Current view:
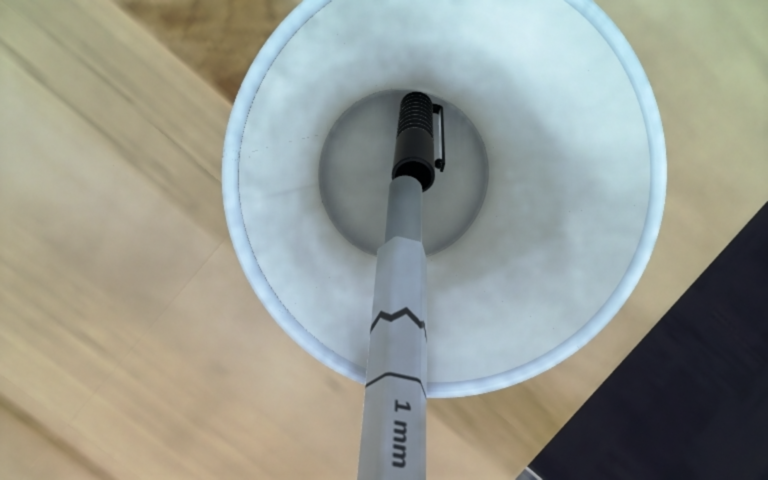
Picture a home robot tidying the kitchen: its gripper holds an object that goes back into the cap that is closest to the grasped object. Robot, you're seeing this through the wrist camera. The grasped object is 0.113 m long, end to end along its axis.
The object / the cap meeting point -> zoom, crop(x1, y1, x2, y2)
crop(330, 110, 480, 260)
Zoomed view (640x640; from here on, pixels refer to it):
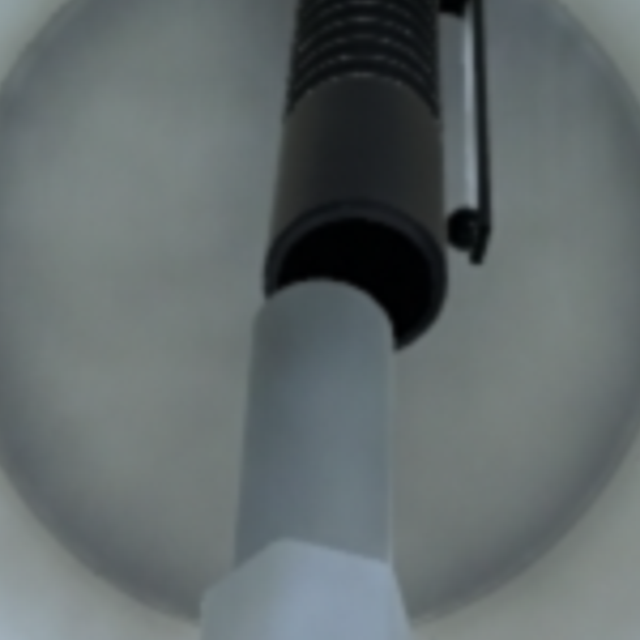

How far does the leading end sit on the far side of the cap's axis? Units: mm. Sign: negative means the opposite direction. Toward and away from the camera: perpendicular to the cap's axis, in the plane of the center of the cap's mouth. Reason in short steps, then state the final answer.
Leading end at [321, 340], cap at [354, 285]
Gap along the axis ≈ 11.8 mm
Pushed straight in, it lands at [327, 242]
Its miss has a component of 42.4 px toward the camera
Scale that way ≈ 12.94 px/mm
Offset = 42.4 / 12.94 = 3.3 mm
So: -3.3

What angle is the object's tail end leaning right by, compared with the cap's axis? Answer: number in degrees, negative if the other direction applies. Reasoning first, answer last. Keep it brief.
Leading end at [321, 340]
20 mm back along its center line: [311, 542]
If it were straight, that would be at [309, 537]
The difference has a component of 2.9 px right
At about 17.87 px/mm, that's 2.9 / 17.87 = 0.2 mm
Its tail end leans asin(0.2 / 20) = 1° that way, so its leading end points left
So: 1

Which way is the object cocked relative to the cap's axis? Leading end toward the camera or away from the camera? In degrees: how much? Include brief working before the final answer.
If it were straight, the object would be seen about 33° from end-on
It's seen about 34° from end-on
Its tail end leans 34 - 33 = 1° away from the camera, so its leading end points toward the camera
So: toward, 1 degree

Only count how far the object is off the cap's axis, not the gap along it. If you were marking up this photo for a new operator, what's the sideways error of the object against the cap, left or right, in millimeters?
Left, 2.0 mm

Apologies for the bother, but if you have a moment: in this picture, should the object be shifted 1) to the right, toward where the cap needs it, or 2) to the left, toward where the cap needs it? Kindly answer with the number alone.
1
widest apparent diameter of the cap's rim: 154 px
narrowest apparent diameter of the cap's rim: 131 px
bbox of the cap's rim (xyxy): [278, 218, 432, 350]
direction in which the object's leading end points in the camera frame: [0.05, -0.63, 0.77]
